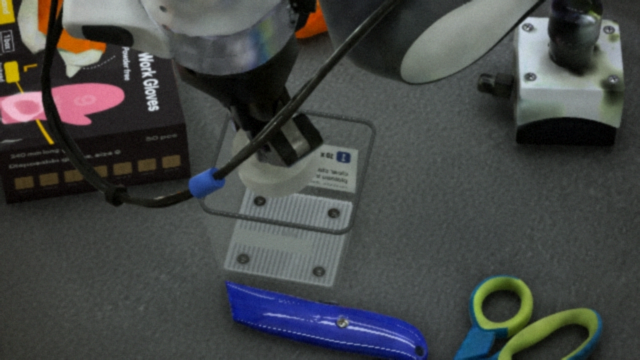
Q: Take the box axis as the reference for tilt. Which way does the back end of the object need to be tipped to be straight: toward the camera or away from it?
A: The back end needs to be tipped away from the camera.

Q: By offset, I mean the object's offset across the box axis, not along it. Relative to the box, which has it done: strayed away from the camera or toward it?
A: toward

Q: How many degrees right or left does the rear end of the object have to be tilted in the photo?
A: 11° right.

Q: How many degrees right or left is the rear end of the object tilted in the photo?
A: 11° left.

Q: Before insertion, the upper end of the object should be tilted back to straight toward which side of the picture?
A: Right

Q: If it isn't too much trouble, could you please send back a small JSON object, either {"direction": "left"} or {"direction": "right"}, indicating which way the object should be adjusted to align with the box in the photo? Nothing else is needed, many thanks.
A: {"direction": "right"}

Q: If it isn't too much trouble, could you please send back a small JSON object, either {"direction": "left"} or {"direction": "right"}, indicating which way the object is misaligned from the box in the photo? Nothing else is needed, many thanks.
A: {"direction": "left"}
